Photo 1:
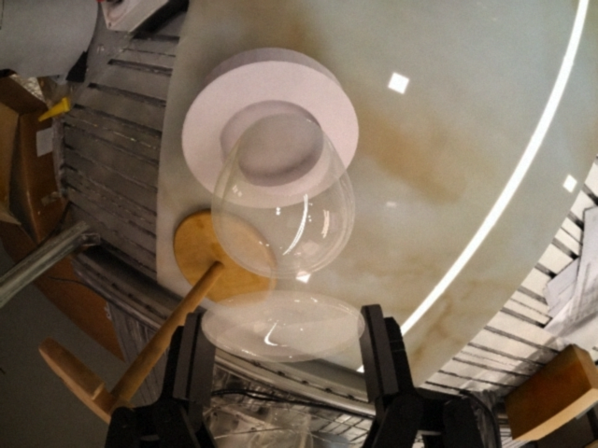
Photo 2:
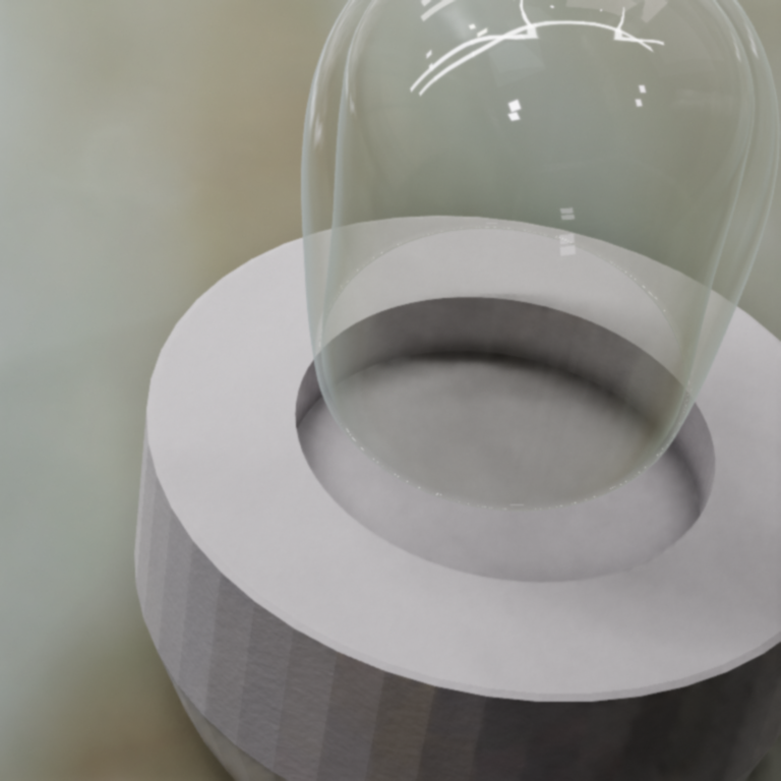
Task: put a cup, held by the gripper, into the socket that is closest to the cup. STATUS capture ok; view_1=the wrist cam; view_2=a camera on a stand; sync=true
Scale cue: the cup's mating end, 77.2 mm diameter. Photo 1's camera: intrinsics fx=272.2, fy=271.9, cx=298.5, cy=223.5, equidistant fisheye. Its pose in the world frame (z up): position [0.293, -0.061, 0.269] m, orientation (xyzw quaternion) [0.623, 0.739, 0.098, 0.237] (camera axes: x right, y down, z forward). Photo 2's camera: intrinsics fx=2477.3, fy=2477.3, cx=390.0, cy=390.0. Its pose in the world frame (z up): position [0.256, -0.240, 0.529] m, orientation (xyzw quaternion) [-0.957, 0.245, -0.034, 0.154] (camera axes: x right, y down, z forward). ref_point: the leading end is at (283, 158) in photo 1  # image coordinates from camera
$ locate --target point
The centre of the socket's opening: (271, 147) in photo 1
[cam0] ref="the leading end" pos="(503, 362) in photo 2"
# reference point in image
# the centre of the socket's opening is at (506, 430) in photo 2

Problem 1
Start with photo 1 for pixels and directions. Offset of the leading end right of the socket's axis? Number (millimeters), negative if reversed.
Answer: 8.3
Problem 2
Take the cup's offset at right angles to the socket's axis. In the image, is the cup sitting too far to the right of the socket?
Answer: Yes
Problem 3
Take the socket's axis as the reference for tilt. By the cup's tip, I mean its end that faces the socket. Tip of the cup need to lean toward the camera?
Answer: Yes
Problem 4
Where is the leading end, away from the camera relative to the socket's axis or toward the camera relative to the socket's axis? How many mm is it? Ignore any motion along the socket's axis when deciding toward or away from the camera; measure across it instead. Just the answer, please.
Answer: away, 4.6 mm
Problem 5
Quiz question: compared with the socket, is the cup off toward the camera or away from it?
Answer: Away from it
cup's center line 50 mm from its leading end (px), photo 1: (283, 198)
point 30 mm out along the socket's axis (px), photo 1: (274, 172)
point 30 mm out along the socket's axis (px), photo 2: (531, 310)
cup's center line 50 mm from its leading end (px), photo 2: (533, 179)
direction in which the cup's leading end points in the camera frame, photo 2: [-0.07, 0.64, 0.76]
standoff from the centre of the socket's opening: 9.2 mm
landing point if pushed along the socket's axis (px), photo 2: (495, 398)
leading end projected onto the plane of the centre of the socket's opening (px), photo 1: (282, 151)
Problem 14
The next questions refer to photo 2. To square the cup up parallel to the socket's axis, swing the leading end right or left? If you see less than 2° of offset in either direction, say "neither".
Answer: neither
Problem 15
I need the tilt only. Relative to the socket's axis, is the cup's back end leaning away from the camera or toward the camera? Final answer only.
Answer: toward
